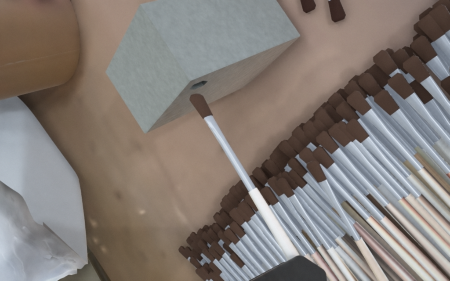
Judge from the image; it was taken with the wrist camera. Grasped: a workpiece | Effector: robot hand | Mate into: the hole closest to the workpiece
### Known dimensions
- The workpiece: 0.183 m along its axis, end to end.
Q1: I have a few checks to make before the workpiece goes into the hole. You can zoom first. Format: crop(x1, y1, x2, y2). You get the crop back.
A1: crop(140, 70, 260, 190)
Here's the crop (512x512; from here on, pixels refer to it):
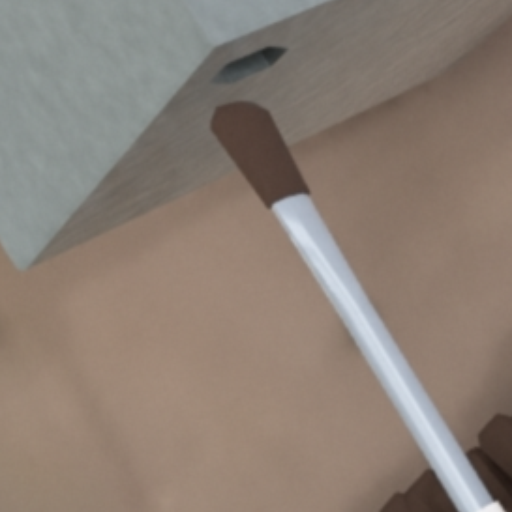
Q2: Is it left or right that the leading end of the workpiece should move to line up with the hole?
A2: right
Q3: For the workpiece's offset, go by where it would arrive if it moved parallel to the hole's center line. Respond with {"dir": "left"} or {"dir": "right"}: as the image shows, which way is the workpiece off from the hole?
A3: {"dir": "left"}
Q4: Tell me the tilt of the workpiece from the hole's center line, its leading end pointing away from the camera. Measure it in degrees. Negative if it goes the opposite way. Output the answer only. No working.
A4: 7
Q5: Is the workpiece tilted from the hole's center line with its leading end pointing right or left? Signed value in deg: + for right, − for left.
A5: 2
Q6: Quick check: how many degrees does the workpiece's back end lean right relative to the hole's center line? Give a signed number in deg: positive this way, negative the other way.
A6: -2
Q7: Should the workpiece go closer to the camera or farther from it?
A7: Farther
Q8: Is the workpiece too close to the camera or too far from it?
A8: Too close
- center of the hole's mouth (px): (249, 65)
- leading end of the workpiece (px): (231, 105)
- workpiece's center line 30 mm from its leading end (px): (410, 398)
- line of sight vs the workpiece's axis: 71 degrees
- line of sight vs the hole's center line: 77 degrees
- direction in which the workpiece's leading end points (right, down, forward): [-0.51, -0.84, 0.20]
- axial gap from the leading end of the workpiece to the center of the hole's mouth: 4.2 mm
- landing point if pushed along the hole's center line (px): (205, 65)
